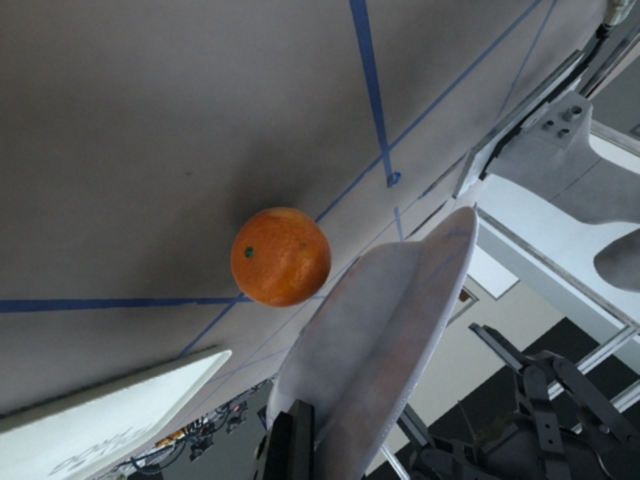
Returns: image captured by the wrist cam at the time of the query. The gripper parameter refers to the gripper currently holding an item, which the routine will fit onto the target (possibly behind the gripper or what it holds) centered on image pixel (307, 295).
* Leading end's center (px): (321, 314)
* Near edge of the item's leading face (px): (318, 306)
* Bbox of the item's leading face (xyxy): [272, 255, 361, 381]
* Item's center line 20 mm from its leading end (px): (344, 332)
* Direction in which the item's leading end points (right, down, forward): [-0.81, -0.54, 0.24]
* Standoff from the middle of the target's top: 17.9 mm
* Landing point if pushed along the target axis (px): (306, 295)
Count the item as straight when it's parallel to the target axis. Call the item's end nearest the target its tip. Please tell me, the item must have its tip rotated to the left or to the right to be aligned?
To the right.
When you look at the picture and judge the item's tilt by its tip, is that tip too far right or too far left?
The tip is too far left.
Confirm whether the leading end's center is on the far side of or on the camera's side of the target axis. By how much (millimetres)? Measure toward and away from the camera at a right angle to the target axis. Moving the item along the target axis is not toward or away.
Can't tell exactly from this view: somewhere between 2.0 mm to the camera's side and 10.0 mm to the far side. A closer look or another angle would help.
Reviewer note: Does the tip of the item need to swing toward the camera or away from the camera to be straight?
The tip needs to swing 5° away from the camera.
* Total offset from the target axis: 0.3 mm
